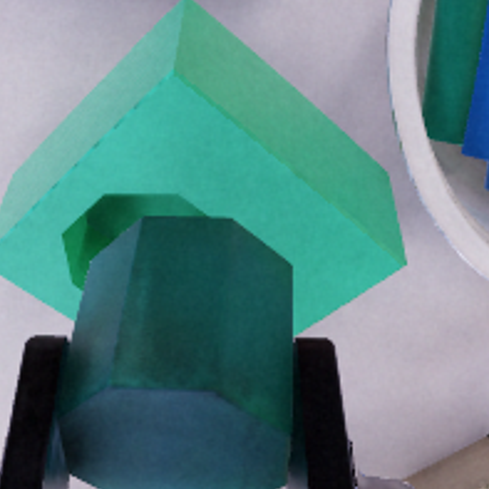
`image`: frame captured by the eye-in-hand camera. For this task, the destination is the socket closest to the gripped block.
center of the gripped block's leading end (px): (192, 290)
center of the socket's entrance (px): (148, 260)
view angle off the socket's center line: 43.7°
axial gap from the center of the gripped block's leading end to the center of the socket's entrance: 27.4 mm
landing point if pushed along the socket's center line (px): (200, 202)
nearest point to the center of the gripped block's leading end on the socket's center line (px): (135, 347)
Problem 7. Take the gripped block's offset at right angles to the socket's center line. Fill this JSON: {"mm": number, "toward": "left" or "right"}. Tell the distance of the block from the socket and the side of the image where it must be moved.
{"mm": 10.2, "toward": "left"}
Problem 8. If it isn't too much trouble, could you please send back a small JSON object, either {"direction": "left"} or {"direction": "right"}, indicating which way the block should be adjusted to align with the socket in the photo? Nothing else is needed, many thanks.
{"direction": "left"}
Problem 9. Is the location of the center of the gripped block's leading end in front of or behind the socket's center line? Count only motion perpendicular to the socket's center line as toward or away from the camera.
in front
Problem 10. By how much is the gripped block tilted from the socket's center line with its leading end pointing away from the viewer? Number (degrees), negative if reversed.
-0.8
